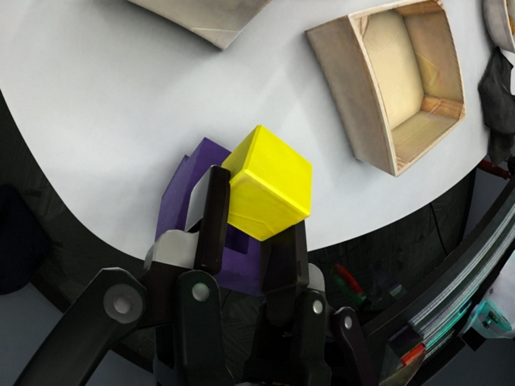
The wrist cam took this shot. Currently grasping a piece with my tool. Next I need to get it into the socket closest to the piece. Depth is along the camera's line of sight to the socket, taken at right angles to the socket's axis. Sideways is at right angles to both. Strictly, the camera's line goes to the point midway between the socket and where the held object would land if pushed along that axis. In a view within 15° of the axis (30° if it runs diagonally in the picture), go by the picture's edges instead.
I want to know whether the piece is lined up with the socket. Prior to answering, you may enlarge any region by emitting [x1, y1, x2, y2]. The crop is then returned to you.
[130, 130, 330, 330]
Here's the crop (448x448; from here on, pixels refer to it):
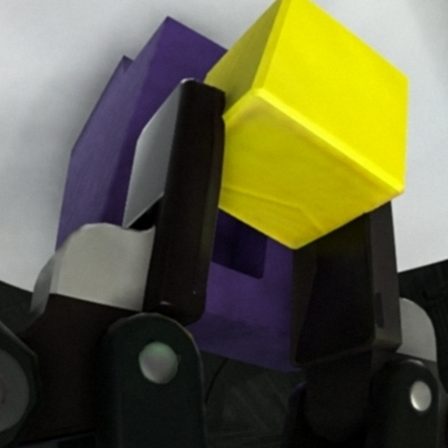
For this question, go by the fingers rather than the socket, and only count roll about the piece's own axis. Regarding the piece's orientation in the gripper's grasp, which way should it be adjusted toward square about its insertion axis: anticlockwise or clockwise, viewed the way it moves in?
Anticlockwise
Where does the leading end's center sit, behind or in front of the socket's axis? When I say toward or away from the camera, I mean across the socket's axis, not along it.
in front
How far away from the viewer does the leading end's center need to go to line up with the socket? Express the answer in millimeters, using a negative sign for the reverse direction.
2
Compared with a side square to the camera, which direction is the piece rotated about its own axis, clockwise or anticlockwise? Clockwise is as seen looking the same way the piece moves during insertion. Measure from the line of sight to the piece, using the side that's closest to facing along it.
anticlockwise
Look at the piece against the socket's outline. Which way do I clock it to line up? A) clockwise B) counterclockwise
B
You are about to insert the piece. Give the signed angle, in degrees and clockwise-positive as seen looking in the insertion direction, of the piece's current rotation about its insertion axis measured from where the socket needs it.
+7°
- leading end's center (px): [248, 160]
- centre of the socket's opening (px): [212, 200]
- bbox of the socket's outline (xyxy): [135, 120, 274, 280]
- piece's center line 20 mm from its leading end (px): [311, 112]
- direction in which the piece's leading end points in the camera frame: [-0.60, 0.45, 0.66]
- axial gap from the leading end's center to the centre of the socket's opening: 19 mm
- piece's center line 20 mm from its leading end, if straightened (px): [311, 112]
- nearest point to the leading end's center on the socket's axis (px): [261, 165]
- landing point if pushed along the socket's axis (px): [200, 197]
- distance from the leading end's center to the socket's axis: 3 mm
